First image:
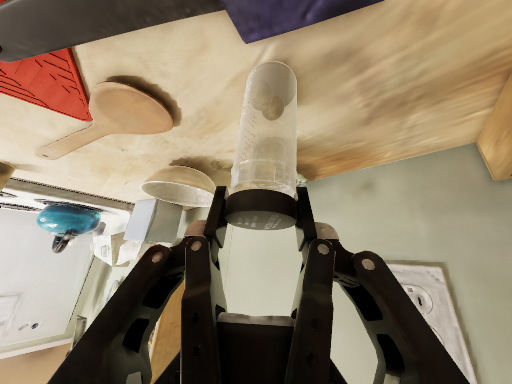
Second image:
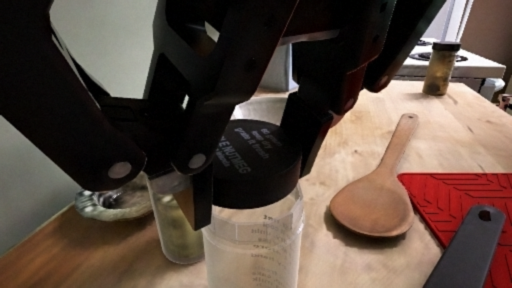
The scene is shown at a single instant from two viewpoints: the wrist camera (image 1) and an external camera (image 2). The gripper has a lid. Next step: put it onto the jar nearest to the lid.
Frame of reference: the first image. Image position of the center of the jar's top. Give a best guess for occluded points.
[262, 193]

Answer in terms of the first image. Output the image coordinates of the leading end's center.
[261, 204]

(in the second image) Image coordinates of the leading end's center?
[242, 169]

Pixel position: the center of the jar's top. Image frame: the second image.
[251, 189]

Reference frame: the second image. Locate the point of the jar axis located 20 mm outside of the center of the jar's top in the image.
[250, 148]

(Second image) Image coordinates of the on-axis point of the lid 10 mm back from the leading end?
[242, 151]

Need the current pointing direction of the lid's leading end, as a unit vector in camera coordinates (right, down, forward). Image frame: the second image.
[-0.02, 0.86, 0.52]

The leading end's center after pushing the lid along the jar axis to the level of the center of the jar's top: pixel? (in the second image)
[242, 180]

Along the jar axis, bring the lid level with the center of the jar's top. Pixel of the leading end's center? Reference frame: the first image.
[261, 196]

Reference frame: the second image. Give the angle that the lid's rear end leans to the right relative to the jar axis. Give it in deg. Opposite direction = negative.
2

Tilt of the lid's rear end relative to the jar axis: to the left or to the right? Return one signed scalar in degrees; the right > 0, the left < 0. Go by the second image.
2

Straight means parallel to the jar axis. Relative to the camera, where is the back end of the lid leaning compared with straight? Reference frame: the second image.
Toward the camera

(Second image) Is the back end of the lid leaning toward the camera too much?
Yes

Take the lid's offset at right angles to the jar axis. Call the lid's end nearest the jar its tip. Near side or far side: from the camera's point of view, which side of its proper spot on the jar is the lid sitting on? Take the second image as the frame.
Far side

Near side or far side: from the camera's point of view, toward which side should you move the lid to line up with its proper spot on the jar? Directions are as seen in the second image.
Near side
